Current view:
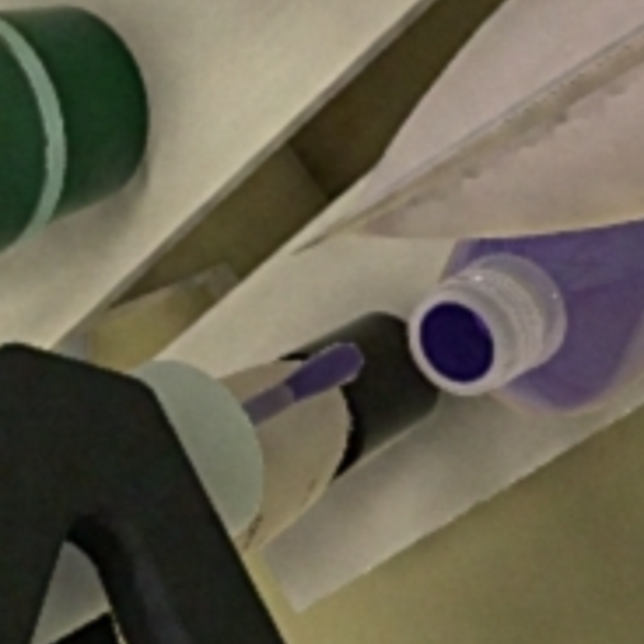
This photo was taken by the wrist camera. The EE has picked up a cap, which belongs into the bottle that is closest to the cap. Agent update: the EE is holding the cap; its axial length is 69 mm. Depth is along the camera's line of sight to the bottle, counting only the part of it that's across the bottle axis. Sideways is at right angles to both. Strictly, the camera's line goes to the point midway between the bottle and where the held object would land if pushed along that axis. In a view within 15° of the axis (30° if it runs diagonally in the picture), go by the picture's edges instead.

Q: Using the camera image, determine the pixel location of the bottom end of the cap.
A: [350, 357]

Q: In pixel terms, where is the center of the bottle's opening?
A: [455, 343]

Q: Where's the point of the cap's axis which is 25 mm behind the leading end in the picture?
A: [205, 439]

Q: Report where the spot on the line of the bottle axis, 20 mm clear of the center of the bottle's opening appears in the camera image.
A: [356, 401]

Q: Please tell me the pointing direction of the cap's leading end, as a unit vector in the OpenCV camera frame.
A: [0.65, -0.19, 0.73]

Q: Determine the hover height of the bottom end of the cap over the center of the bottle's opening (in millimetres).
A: 13.8 mm

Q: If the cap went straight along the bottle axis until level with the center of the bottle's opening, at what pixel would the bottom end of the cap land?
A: [418, 320]

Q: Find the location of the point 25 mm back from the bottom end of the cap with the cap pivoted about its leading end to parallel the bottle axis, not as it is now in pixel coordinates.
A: [204, 437]

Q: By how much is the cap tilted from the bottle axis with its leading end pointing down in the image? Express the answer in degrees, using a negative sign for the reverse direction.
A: 0

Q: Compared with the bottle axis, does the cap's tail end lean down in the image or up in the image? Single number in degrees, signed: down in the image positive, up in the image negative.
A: 0

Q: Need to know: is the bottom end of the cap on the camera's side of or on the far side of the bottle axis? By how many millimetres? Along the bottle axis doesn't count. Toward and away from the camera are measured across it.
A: far side, 2.6 mm

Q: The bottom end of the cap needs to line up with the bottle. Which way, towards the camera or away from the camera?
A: towards
